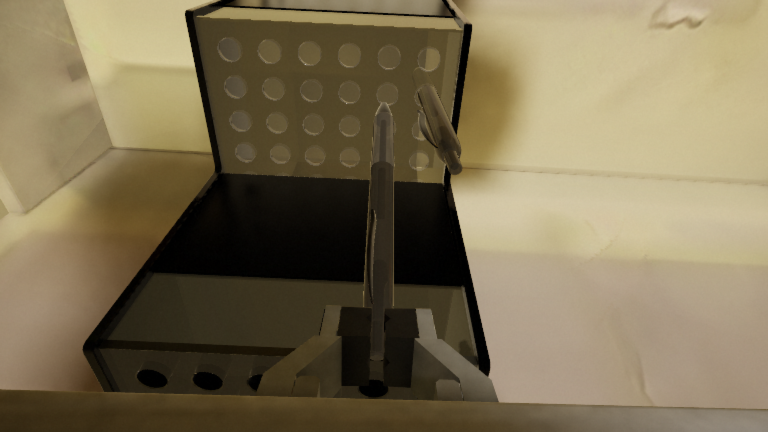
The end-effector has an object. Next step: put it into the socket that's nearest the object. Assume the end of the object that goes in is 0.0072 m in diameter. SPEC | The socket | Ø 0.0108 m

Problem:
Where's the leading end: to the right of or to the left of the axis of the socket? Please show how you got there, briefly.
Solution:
Leading end at (384, 104), socket at (387, 95)
Gap along the axis ≈ 2.6 mm
Pushed straight in, it lands at (384, 102)
Its miss has a component of 2.7 px to the left
Scale that way ≈ 1.85 px/mm
Offset = 2.7 / 1.85 = 1.5 mm
Answer: left
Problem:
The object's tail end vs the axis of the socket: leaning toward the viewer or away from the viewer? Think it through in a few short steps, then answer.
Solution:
If it were straight, the object would be seen about 20° from end-on
It's seen about 31° from end-on
Its tail end leans 31 - 20 = 11° away from the viewer, so its leading end points toward the viewer
Answer: away
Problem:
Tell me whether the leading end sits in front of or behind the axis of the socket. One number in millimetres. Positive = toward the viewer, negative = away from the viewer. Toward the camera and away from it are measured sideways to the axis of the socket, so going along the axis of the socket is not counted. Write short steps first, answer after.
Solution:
Leading end at (384, 104), socket at (387, 95)
Gap along the axis ≈ 2.6 mm
Pushed straight in, it lands at (384, 102)
Its miss has a component of 7.4 px away from the viewer
Scale that way ≈ 1.82 px/mm
Offset = 7.4 / 1.82 = 4.1 mm
Answer: -4.1
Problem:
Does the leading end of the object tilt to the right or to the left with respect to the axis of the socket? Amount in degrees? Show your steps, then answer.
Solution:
Leading end at (384, 104)
50 mm back along its center line: (382, 163)
If it were straight, that would be at (381, 143)
The difference has a component of 2.6 px to the right
At about 2.23 px/mm, that's 2.6 / 2.23 = 1.2 mm
Its tail end leans asin(1.2 / 50) = 1° that way, so its leading end points to the left
Answer: left, 1 deg
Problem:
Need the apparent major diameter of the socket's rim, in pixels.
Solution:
20 px
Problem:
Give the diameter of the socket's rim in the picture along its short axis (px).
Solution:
20 px
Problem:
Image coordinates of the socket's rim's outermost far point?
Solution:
(386, 105)
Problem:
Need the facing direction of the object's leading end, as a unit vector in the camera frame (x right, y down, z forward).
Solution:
[0.02, -0.72, 0.69]
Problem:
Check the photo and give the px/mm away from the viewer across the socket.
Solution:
1.8
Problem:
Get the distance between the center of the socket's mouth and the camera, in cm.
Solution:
23.7 cm
